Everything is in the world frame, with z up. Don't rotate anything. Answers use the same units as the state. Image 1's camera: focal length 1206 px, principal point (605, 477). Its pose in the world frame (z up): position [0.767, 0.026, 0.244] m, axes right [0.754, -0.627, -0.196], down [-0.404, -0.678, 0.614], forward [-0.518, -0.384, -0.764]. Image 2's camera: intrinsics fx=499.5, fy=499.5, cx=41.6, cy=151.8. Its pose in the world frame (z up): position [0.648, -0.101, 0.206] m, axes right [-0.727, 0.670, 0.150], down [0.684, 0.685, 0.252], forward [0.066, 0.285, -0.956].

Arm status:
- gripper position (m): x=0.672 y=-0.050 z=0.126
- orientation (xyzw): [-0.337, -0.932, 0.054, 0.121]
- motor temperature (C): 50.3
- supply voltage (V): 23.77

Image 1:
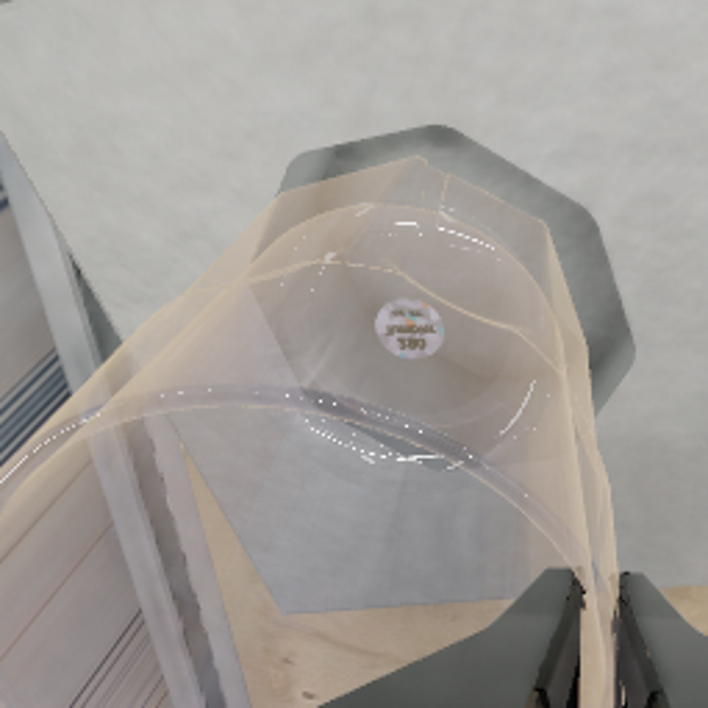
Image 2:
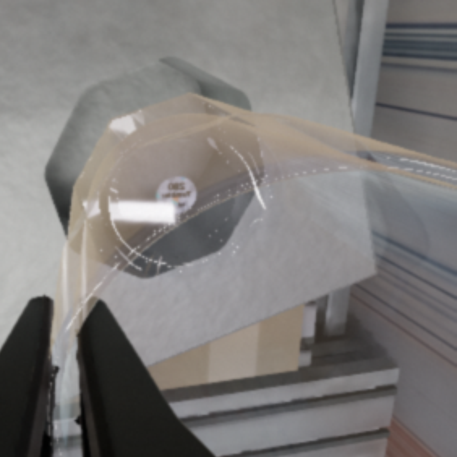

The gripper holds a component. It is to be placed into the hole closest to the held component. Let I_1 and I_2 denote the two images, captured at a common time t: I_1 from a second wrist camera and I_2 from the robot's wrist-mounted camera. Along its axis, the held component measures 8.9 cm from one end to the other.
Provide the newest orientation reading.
[-0.337, -0.932, 0.054, 0.121]
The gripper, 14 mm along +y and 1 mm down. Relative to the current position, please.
x=0.000 y=0.014 z=-0.001
